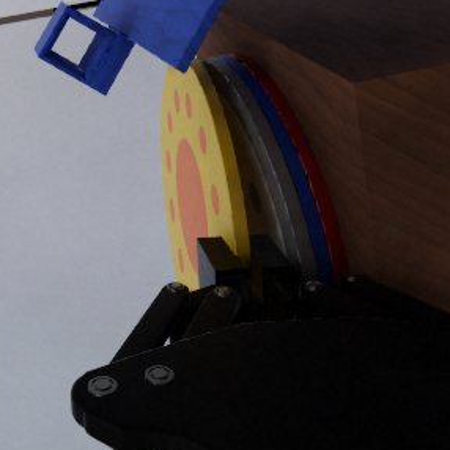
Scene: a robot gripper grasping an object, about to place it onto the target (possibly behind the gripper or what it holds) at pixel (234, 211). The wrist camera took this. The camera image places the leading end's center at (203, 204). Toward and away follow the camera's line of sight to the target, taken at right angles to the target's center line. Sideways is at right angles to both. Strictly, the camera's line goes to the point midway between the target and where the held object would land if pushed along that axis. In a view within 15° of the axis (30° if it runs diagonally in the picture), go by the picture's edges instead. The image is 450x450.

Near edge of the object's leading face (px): (243, 193)
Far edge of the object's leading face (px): (176, 211)
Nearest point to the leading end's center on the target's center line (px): (210, 216)
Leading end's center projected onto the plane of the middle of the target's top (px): (226, 199)
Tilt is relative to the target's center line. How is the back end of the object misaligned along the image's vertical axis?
Tilted up
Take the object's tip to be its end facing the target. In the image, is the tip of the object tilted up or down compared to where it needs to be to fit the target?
down
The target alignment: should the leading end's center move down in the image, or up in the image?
Down
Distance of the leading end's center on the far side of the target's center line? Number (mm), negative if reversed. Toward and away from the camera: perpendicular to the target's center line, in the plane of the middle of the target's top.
5.5
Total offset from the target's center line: 6.6 mm
